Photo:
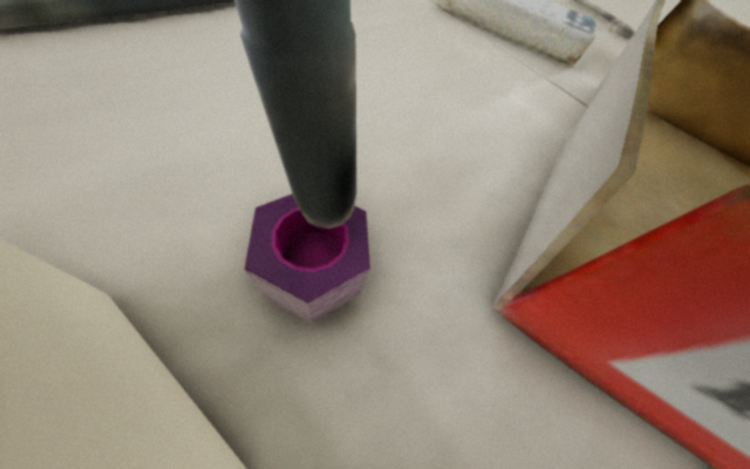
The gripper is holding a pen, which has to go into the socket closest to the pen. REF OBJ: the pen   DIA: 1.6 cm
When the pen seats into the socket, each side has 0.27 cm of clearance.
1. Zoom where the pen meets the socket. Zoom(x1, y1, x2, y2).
zoom(200, 0, 520, 320)
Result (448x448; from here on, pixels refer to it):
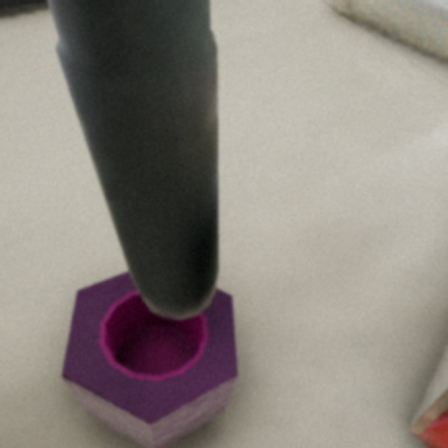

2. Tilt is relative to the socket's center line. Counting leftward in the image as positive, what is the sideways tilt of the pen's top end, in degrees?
6°

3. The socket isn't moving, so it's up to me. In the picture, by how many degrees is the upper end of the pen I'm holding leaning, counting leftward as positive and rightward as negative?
6°
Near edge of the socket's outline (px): (156, 375)
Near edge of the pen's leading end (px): (181, 323)

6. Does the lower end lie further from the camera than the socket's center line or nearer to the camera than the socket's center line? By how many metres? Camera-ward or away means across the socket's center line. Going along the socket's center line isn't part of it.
0.0018 m further

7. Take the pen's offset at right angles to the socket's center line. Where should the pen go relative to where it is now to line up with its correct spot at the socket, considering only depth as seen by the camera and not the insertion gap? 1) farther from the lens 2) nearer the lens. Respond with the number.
2
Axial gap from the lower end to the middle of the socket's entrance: 0.0120 m
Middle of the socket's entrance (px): (155, 330)
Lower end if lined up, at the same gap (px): (152, 300)
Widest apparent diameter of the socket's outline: 99 px
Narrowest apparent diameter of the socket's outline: 82 px
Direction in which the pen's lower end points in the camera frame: [-0.05, 0.52, 0.86]
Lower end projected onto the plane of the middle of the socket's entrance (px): (178, 323)

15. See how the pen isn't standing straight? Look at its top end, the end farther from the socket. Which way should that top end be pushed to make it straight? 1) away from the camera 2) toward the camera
2

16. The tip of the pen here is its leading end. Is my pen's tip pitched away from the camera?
No.
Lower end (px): (179, 292)
